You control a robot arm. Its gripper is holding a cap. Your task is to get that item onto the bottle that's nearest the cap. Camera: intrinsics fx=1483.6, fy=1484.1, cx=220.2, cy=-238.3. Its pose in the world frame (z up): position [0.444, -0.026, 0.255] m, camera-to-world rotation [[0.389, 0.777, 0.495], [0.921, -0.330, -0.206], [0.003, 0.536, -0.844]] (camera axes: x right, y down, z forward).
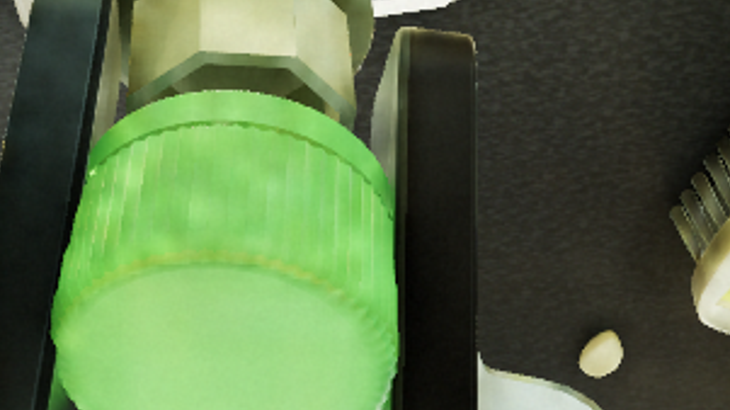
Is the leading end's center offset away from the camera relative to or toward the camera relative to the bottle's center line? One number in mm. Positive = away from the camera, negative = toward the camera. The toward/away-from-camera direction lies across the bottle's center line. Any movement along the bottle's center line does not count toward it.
-0.1

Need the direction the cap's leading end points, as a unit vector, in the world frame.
[0.06, 0.06, -1.00]

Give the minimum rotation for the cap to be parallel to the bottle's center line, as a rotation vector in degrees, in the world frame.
[-4, 3, 0]

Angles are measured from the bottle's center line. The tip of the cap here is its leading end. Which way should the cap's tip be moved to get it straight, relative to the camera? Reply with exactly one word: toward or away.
toward

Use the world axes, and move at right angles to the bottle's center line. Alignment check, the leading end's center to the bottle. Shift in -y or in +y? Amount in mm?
+y, 0.2 mm

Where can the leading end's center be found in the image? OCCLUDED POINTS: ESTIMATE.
(235, 207)

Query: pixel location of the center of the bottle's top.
(236, 137)

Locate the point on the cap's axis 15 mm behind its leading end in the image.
(221, 362)

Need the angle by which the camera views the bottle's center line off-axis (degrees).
47 deg

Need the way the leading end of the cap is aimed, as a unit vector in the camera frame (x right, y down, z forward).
[0.08, -0.51, 0.86]

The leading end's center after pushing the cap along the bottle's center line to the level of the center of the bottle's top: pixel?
(234, 136)

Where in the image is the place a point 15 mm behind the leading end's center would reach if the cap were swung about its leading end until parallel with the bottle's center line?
(237, 367)
